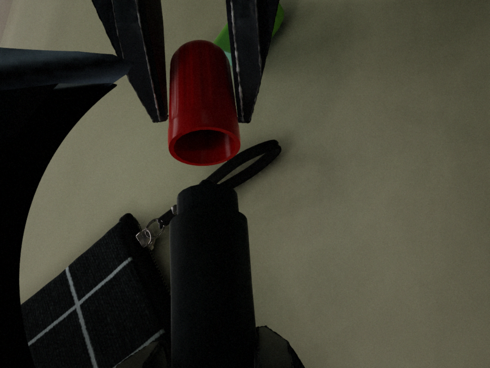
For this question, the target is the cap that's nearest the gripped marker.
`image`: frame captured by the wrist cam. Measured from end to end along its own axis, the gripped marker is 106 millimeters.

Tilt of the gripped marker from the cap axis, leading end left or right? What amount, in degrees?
Right, 0.5°
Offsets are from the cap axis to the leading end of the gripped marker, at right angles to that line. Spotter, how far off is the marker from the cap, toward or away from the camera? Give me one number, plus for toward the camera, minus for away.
+1.6 mm
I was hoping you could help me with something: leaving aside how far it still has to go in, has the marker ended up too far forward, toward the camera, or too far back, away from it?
forward
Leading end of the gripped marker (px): [206, 180]
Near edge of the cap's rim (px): [203, 129]
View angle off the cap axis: 56.8°
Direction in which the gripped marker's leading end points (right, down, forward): [-0.08, -0.88, 0.48]
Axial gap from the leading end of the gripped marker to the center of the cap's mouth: 1.10 cm
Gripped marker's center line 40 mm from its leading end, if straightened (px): [215, 340]
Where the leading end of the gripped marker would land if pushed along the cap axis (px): [204, 144]
